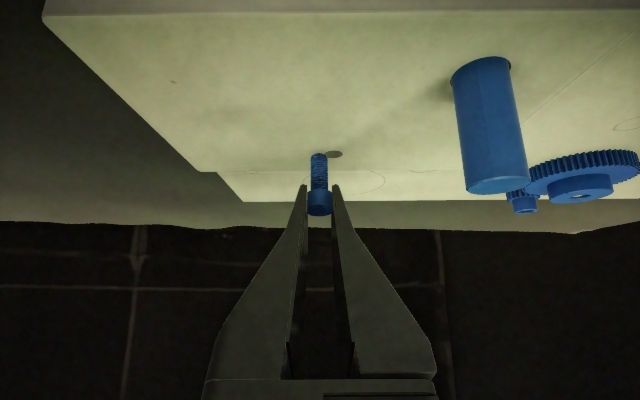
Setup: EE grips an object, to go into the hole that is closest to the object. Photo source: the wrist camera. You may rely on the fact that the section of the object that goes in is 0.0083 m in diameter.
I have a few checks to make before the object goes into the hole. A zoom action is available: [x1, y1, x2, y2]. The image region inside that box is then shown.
[280, 130, 380, 230]
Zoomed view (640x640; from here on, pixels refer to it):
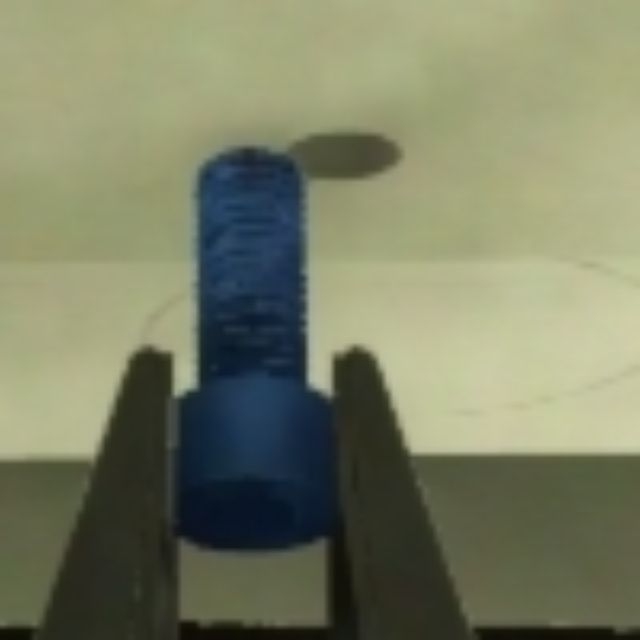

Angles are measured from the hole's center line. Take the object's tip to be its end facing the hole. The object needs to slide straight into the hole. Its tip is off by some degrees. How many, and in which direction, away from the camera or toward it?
12 degrees, away from the camera.

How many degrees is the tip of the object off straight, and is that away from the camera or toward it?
12°, away from the camera

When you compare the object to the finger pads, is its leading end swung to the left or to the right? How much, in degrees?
1 degree left

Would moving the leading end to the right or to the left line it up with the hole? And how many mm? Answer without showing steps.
7.1 mm right

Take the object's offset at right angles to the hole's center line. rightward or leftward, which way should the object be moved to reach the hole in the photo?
rightward

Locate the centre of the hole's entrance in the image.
(342, 158)

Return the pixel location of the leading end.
(250, 179)

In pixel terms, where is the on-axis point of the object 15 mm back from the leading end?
(253, 350)

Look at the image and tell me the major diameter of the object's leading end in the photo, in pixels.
110

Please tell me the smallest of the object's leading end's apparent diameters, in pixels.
63

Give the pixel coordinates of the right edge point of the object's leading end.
(305, 177)

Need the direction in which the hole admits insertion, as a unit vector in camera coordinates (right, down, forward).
[-0.01, -0.96, 0.27]

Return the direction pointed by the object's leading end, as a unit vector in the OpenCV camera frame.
[-0.02, -0.89, 0.46]

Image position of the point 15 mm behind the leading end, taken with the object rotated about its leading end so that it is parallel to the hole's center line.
(251, 367)

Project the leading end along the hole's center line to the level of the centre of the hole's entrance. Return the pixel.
(249, 153)

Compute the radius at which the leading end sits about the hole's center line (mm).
7.2
